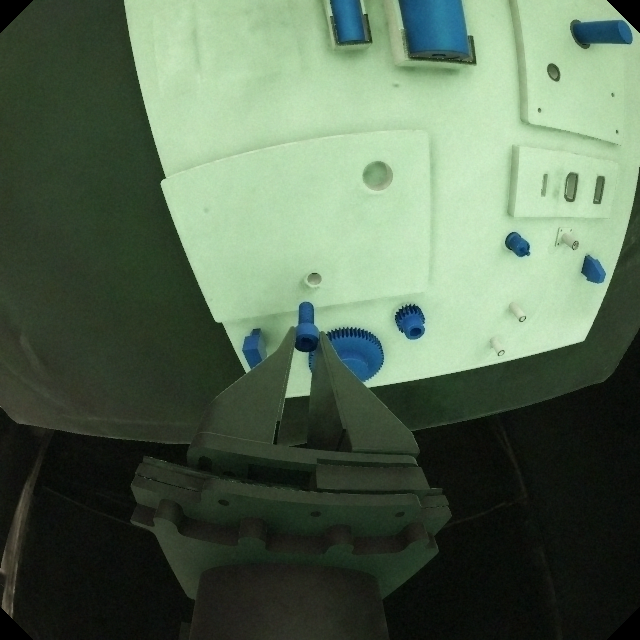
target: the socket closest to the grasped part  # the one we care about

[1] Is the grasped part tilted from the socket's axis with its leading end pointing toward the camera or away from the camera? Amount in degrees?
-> 1 degree toward
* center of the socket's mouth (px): (314, 279)
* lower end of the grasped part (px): (306, 307)
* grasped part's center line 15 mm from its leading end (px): (306, 325)
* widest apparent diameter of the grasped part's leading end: 15 px
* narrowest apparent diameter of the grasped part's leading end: 12 px
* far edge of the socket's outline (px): (314, 285)
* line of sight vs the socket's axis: 31 degrees
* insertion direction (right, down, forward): [-0.03, -0.63, 0.78]
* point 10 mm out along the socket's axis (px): (314, 287)
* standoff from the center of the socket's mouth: 30.2 mm
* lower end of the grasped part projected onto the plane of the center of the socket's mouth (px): (306, 278)
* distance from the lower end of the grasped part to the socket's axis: 5.1 mm
